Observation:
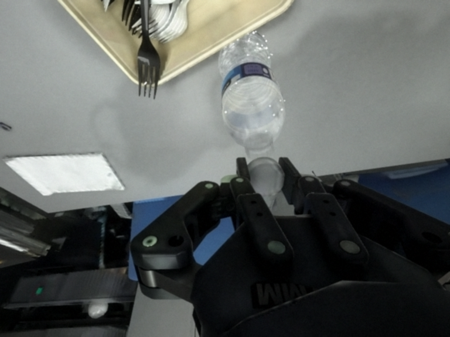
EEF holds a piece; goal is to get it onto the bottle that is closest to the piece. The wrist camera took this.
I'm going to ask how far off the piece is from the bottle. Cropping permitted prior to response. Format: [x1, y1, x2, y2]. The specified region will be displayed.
[210, 120, 310, 220]
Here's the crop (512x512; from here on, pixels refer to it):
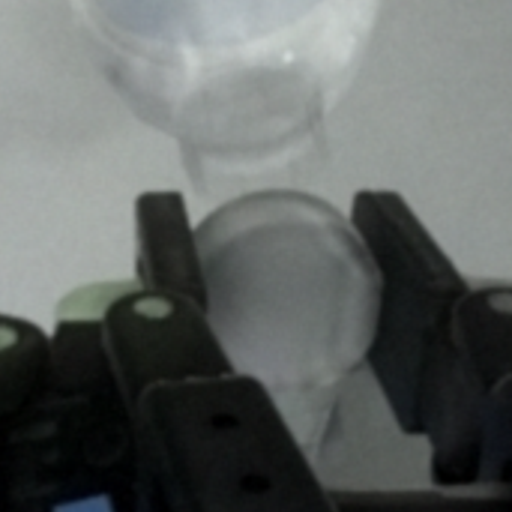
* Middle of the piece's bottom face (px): (269, 275)
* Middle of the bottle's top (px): (256, 160)
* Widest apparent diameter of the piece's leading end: 194 px
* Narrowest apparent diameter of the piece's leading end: 168 px
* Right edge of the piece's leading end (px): (365, 255)
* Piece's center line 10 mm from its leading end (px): (281, 306)
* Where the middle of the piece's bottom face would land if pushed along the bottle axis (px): (253, 180)
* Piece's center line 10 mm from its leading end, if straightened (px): (278, 328)

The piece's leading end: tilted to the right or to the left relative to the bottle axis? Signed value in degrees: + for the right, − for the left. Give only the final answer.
-6

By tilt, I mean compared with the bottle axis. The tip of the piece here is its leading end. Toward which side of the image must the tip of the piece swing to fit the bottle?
Right

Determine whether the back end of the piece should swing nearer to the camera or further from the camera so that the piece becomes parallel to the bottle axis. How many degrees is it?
Further, 24°

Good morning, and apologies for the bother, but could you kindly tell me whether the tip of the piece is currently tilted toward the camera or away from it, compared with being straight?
Away

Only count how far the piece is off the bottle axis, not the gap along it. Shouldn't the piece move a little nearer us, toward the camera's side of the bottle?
Yes

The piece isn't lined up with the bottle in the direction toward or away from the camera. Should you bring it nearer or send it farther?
Nearer

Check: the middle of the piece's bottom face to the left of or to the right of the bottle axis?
Left

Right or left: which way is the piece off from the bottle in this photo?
It's off to the left.
